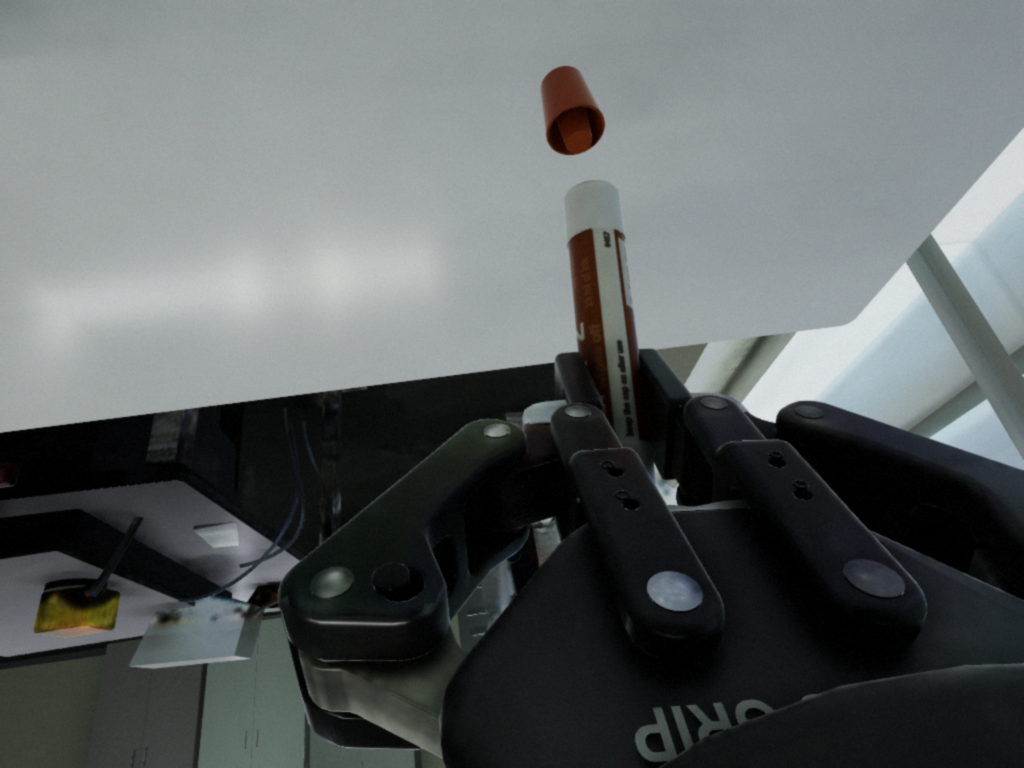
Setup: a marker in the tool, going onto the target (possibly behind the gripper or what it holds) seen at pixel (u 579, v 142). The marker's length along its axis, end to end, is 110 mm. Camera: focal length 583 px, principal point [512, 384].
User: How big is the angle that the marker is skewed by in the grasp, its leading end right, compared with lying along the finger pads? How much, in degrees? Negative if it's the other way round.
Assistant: 2
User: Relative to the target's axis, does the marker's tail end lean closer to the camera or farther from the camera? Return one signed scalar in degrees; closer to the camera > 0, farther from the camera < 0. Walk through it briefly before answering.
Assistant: If it were straight, the marker would be seen about 46° from end-on
It's seen about 54° from end-on
Its tail end leans 54 - 46 = 8° farther from the camera, so its leading end points closer to the camera
Answer: -8
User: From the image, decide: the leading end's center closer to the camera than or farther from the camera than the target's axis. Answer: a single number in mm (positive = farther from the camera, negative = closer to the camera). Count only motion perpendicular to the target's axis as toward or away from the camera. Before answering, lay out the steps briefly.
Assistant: Leading end at [591, 197], target at [579, 142]
Gap along the axis ≈ 15.8 mm
Pushed straight on, it lands at [580, 162]
Its miss has a component of 19.2 px farther from the camera
Scale that way ≈ 2.45 px/mm
Offset = 19.2 / 2.45 = 7.8 mm
Answer: 7.8
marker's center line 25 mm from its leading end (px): [598, 267]
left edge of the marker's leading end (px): [563, 203]
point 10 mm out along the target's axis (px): [585, 164]
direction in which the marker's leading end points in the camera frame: [-0.05, -0.94, 0.33]
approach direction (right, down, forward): [-0.15, -0.87, 0.48]
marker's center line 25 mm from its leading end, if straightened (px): [609, 257]
